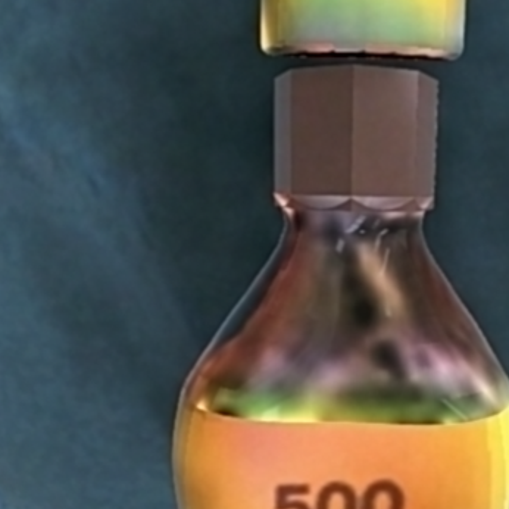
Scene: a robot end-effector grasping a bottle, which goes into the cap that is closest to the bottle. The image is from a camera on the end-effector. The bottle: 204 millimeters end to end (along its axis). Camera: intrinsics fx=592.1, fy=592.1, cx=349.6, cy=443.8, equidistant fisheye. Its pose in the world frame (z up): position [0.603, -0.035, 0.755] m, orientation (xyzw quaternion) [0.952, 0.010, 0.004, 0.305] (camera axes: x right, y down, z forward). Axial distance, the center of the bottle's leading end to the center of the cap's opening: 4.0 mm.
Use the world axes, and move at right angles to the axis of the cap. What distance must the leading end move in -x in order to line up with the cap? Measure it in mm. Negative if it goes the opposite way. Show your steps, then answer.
Move right ≈ 0.9 mm, along [1.00, 0.00, 0.01]
Move away from the camera ≈ -1.8 mm, along [0.01, 0.00, -1.00]
x: 0.9 × 1.0 + -1.8 × 0.01 = 0.9 mm
Answer: -0.9

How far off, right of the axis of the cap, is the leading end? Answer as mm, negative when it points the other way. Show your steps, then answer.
Leading end at (356, 77), cap at (361, 54)
Gap along the axis ≈ 4.0 mm
Pushed straight in, it lands at (356, 55)
Its miss has a component of 5.3 px left
Scale that way ≈ 6.0 px/mm
Offset = 5.3 / 6.0 = 0.9 mm
Answer: -0.9

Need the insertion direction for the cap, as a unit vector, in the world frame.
[0.00, 1.00, 0.00]

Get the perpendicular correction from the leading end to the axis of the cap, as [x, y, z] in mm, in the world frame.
[0.9, 0.0, 1.8]

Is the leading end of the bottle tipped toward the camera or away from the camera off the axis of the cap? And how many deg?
8° away

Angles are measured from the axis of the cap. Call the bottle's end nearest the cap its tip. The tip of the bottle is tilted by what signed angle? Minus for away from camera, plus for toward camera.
-8°

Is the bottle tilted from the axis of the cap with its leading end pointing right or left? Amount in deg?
0°
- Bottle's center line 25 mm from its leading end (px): (353, 216)
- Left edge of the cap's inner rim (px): (274, 55)
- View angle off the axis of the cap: 88°
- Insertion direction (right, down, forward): [0.02, -0.81, -0.58]
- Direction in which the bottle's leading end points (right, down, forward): [0.02, -0.89, -0.46]
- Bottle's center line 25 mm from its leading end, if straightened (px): (352, 213)
